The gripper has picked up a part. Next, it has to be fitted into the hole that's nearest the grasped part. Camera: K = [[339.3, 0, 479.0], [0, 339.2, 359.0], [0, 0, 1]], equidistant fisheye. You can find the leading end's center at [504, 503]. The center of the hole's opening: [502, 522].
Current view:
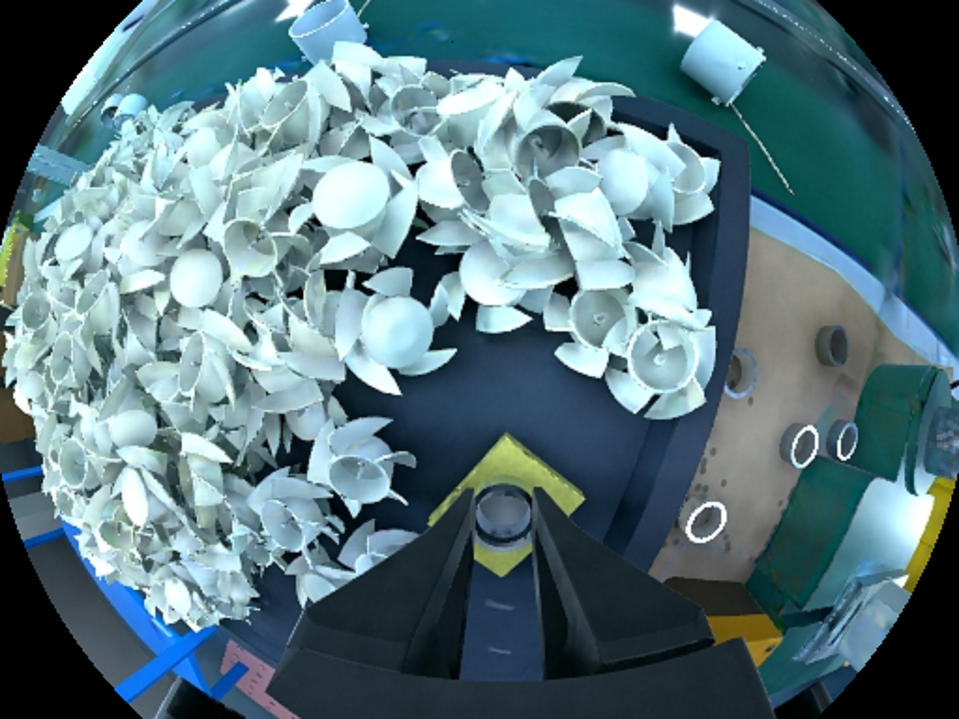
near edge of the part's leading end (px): [507, 474]
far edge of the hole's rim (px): [499, 547]
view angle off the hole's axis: 28°
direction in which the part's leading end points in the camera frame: [0.10, 0.05, 0.99]
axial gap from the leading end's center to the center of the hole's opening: 6 mm
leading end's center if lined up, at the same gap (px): [501, 529]
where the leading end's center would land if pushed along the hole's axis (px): [505, 496]
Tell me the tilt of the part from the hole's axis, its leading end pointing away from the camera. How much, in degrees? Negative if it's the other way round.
+4
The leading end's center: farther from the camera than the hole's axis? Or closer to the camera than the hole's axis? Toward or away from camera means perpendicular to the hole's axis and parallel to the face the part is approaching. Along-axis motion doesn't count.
closer
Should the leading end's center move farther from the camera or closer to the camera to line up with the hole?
farther
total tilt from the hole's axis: 4°
